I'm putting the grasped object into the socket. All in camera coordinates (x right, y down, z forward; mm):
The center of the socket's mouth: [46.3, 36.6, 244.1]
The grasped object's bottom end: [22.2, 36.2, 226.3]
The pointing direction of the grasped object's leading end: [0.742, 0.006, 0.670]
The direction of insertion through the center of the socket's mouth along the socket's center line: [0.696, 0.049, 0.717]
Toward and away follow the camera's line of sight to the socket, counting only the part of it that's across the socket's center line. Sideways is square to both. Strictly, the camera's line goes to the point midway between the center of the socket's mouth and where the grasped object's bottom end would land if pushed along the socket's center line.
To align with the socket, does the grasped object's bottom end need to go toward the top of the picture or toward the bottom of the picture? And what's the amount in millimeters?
Up, 0.2 mm
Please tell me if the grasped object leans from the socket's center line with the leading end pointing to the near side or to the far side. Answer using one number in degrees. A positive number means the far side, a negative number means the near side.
-4
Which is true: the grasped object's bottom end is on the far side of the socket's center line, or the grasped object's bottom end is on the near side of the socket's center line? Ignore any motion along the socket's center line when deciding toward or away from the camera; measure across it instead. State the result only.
Far side
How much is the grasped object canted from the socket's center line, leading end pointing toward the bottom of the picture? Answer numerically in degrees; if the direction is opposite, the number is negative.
-2
